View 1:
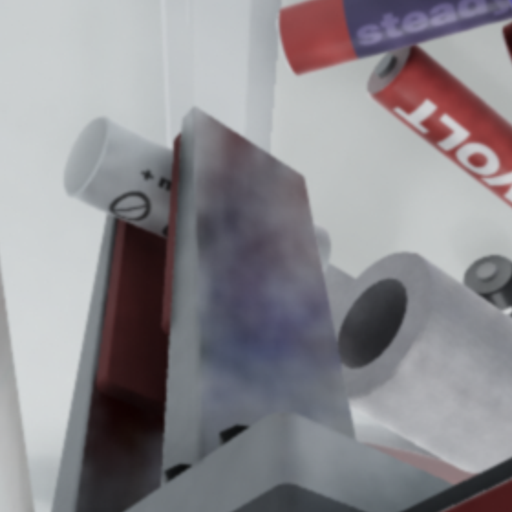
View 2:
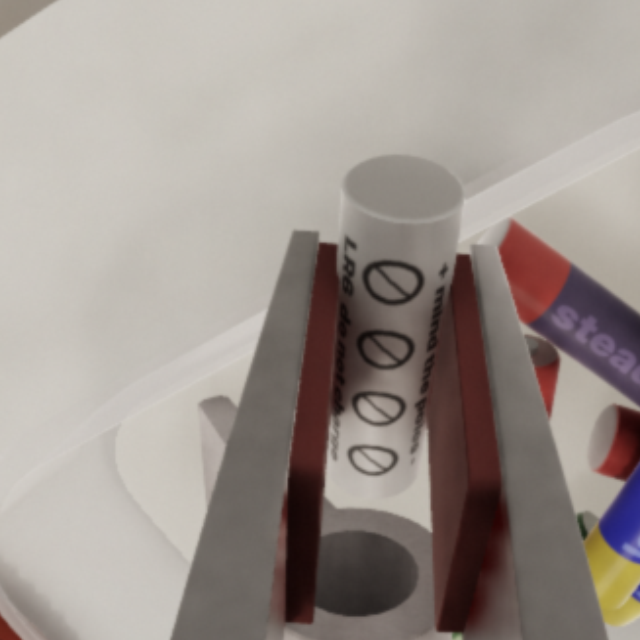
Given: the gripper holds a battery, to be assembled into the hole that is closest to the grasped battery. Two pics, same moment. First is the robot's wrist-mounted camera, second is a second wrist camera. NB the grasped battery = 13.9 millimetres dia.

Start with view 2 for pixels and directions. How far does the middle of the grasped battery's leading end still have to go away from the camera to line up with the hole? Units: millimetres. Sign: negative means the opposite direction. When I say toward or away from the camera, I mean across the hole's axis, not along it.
-4.4

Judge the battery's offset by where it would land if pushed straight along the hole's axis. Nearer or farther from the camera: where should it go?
nearer

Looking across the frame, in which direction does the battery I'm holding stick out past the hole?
To the right.

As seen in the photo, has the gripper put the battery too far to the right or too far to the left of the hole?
It has put it too far to the right.

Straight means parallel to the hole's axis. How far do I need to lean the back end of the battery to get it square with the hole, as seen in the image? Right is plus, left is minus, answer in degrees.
-2.4°

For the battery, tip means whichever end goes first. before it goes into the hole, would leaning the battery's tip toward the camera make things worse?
no

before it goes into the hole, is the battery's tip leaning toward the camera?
no
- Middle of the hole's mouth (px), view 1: [370, 322]
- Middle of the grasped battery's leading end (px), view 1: [312, 261]
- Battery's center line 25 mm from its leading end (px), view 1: [209, 213]
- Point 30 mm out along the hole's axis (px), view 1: [249, 246]
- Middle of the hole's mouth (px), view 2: [355, 571]
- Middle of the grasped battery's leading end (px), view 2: [371, 471]
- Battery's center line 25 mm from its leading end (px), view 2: [385, 348]
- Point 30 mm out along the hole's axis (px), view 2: [361, 409]
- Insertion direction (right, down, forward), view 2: [-0.03, 0.89, 0.46]
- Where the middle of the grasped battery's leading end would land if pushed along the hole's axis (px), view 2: [367, 553]
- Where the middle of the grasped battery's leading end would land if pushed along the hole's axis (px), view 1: [376, 301]
